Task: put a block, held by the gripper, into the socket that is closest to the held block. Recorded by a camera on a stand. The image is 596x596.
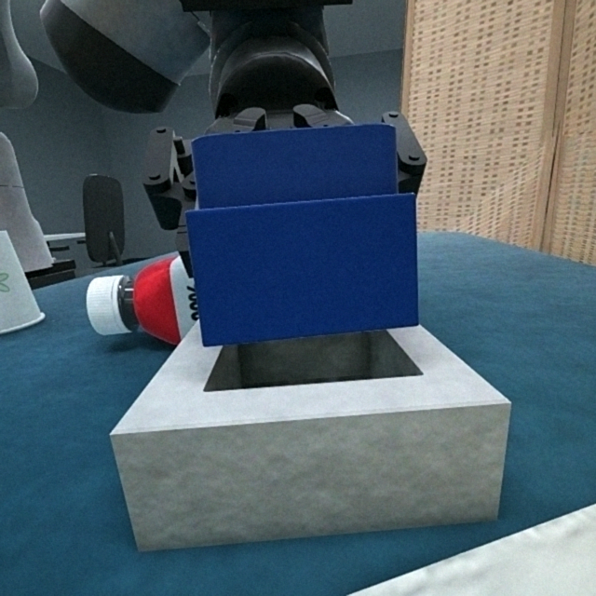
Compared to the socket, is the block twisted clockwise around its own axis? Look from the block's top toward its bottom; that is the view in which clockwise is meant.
No
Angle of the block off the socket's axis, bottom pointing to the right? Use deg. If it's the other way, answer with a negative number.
1
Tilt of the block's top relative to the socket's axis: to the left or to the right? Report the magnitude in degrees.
Left, 1 deg
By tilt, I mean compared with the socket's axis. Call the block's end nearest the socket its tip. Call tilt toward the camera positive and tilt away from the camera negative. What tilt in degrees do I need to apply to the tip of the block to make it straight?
-5°
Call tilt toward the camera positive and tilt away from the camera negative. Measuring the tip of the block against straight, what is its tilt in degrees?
+5°
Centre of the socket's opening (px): x=306, y=340
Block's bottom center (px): x=303, y=313
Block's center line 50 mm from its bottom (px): x=292, y=177
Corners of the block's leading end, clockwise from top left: x=231, y=305, x=363, y=293, x=420, y=326, x=201, y=348
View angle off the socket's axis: 67 deg
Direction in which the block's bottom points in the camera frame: [0.08, 0.98, 0.17]
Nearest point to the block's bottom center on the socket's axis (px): x=305, y=315
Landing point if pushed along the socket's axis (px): x=305, y=338
